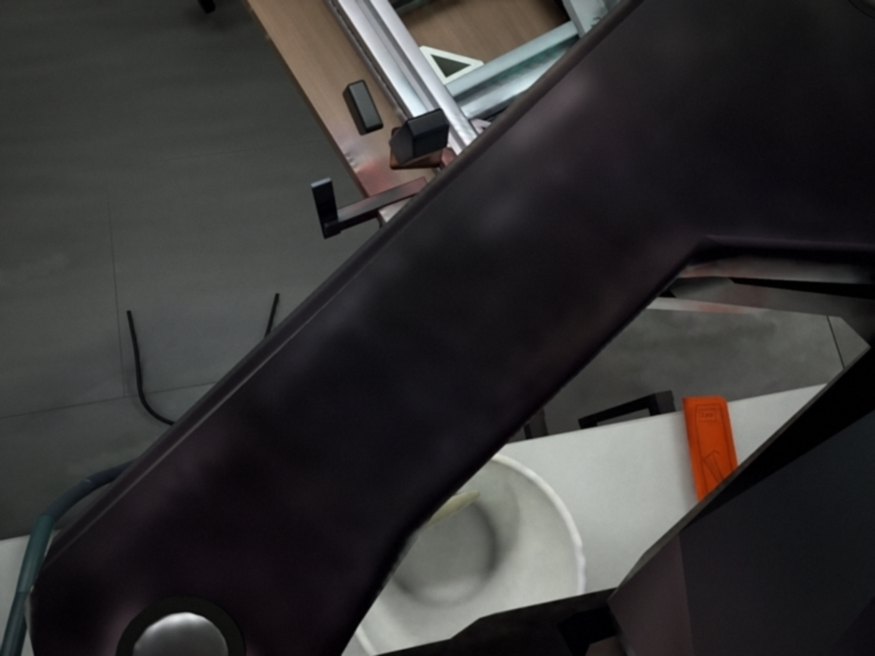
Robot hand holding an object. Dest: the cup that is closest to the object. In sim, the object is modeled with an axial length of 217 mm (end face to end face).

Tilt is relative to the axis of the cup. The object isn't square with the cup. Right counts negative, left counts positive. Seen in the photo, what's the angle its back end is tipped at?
22°
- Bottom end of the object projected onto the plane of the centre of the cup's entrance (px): [475, 493]
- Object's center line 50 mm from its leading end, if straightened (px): [501, 495]
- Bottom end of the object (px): [476, 493]
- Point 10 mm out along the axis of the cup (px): [470, 576]
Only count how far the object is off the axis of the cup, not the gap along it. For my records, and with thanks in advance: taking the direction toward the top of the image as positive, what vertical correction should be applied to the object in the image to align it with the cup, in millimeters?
-27.9 mm
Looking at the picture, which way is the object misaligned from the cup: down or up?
Up
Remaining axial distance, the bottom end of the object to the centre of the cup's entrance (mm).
Hard to tell from nearly end-on: about 0 to 8 mm. A side view would help.
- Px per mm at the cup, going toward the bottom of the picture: 2.9
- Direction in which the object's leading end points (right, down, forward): [0.30, 0.06, 0.95]
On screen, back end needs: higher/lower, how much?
Higher, 9°
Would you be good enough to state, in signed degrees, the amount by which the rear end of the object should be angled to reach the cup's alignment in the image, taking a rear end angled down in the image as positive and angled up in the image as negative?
-9°
